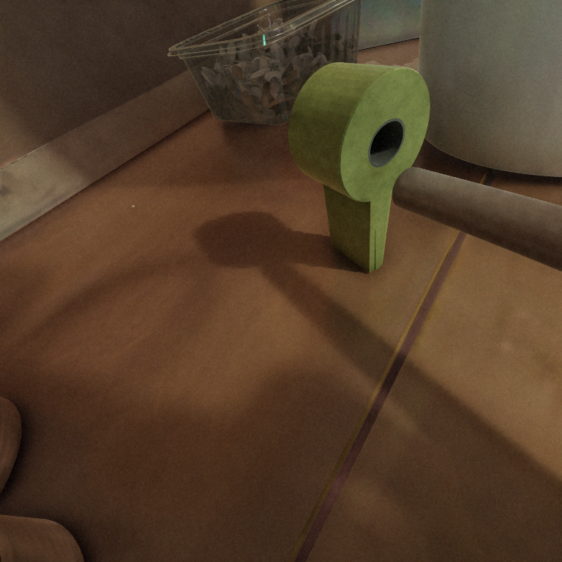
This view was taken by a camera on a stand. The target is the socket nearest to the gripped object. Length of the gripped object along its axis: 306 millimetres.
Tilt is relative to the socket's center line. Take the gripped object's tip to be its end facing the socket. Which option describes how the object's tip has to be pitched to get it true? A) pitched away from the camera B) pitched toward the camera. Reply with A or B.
A

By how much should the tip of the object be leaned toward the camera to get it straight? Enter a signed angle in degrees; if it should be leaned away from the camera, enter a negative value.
-2°

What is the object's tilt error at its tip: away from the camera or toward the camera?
The tip is off by 2° toward the camera.

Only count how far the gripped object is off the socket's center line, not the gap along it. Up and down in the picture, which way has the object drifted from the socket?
Down

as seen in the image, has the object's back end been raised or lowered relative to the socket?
it's been raised.

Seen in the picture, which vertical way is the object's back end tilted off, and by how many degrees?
Up, 3°

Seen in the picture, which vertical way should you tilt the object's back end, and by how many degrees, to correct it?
Down, 3°
